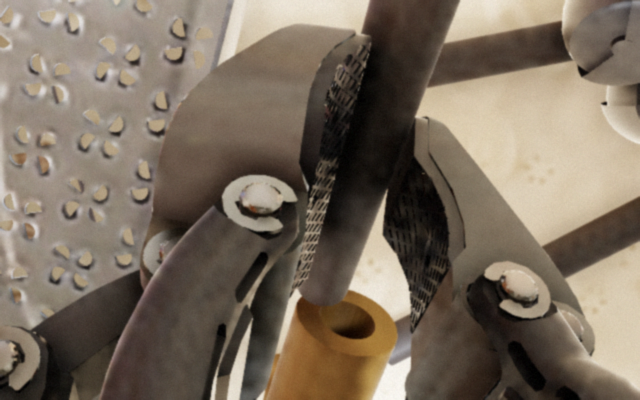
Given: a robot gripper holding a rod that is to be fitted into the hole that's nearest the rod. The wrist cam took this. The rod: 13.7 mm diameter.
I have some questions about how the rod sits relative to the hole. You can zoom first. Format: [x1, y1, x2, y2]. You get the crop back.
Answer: [210, 70, 490, 350]
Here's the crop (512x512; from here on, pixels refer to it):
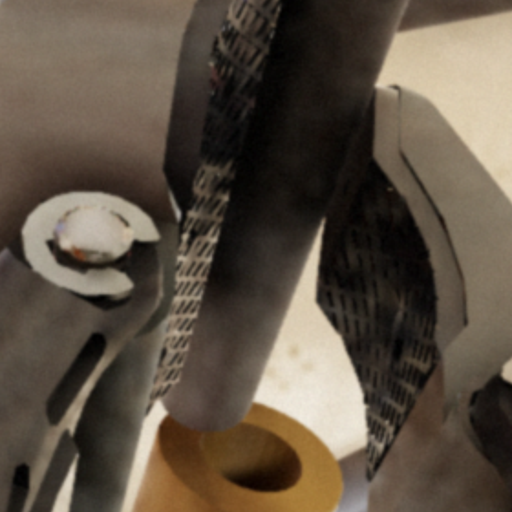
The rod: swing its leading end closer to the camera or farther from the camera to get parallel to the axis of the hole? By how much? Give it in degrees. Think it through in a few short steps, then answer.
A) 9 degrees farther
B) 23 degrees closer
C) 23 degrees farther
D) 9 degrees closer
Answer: If it were straight, the rod would be seen about 57° from end-on
It's seen about 34° from end-on
Its back end leans 57 - 34 = 23° closer to the camera, so its leading end points farther from the camera
Answer: B
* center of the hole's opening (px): x=251, y=455
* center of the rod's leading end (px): x=204, y=392
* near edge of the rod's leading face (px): x=190, y=430
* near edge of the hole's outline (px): x=241, y=487
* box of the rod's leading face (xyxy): [157, 352, 251, 433]
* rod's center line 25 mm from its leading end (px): x=239, y=284
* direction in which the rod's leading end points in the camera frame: [-0.17, 0.65, 0.74]
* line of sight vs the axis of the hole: 55 degrees
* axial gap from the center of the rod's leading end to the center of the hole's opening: 8.1 mm
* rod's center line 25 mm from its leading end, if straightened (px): x=254, y=242
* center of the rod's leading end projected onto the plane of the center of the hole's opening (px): x=189, y=436
